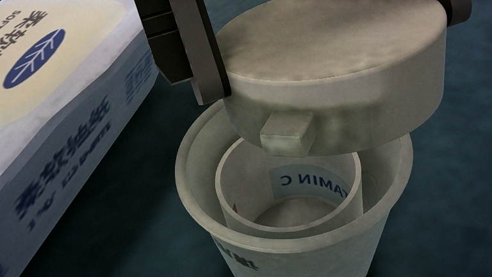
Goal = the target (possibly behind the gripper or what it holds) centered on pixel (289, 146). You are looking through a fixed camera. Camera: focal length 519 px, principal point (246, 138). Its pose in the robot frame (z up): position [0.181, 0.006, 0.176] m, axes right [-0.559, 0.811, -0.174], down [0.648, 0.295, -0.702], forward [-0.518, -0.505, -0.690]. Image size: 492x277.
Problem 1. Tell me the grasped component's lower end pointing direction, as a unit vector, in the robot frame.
[0.15, 0.14, -0.98]
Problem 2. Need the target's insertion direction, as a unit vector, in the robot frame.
[0.00, 0.00, -1.00]
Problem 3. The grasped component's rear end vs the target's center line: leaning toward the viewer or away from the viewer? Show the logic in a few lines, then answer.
Lower end at (331, 94)
10 mm back along its center line: (326, 58)
If it were straight, that would be at (328, 62)
The difference has a component of 5.0 px away from the viewer
At about 2.51 px/mm, that's 5.0 / 2.51 = 2.0 mm
Its rear end leans asin(2.0 / 10) = 12° that way, so its lower end points toward the viewer
=> Away
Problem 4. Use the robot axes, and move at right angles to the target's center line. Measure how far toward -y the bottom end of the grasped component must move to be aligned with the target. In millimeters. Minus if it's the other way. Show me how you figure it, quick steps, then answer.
Move to the right ≈ -13.4 mm, along [-0.57, 0.82, 0.00]
Move away from the viewer ≈ 11.9 mm, along [-0.82, -0.57, 0.00]
y: -13.4 × 0.82 + 11.9 × -0.57 = -17.8 mm
=> 17.8
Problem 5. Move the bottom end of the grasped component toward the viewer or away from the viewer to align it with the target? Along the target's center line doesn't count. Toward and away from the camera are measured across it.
Away
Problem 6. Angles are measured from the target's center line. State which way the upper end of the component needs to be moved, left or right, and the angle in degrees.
Right, 2 degrees
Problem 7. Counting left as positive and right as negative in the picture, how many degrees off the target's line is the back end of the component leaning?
2°
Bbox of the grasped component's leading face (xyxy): [229, 48, 443, 157]
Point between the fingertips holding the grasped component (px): (324, 47)
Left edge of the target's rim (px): (183, 159)
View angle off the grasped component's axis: 61 degrees
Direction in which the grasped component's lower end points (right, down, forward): [0.20, 0.82, 0.53]
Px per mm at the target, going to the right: 3.2
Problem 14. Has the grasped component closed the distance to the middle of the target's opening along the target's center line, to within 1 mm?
No
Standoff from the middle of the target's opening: 28.9 mm
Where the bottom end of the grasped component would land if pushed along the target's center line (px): (337, 170)
